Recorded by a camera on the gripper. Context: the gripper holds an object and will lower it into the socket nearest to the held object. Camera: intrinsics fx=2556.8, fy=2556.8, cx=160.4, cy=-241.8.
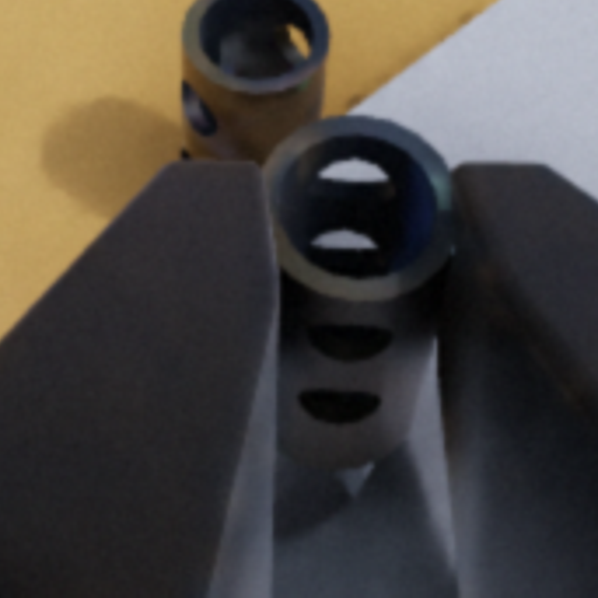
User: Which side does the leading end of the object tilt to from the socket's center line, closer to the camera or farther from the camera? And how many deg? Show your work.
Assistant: Leading end at [330, 386]
10 mm back along its center line: [345, 291]
If it were straight, that would be at [341, 264]
The difference has a component of 25.4 px closer to the camera
At about 19.52 px/mm, that's 25.4 / 19.52 = 1.3 mm
Its top leans asin(1.3 / 10) = 7° that way, so its leading end points farther from the camera
Answer: 7° farther
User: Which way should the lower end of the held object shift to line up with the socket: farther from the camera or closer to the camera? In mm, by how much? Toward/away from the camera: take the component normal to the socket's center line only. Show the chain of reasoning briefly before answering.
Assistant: Leading end at [330, 386], socket at [256, 425]
Gap along the axis ≈ 1.1 mm
Pushed straight in, it lands at [329, 398]
Its miss has a component of 33.1 px farther from the camera
Scale that way ≈ 19.05 px/mm
Offset = 33.1 / 19.05 = 1.7 mm
Answer: 1.7 mm closer
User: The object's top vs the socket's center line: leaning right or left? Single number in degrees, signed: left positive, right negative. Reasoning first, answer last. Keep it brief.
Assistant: Leading end at [330, 386]
10 mm back along its center line: [345, 291]
If it were straight, that would be at [341, 264]
The difference has a component of 5.1 px right
At about 23.07 px/mm, that's 5.1 / 23.07 = 0.2 mm
Its top leans asin(0.2 / 10) = 1° that way, so its leading end points left
Answer: -1
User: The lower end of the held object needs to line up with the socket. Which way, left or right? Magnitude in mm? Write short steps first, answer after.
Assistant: Leading end at [330, 386], socket at [256, 425]
Gap along the axis ≈ 1.1 mm
Pushed straight in, it lands at [329, 398]
Its miss has a component of 71.4 px right
Scale that way ≈ 21.54 px/mm
Offset = 71.4 / 21.54 = 3.3 mm
Answer: 3.3 mm left
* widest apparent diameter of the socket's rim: 243 px
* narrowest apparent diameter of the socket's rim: 216 px
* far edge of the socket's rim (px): [264, 320]
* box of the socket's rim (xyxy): [135, 320, 377, 537]
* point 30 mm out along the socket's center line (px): [277, 14]
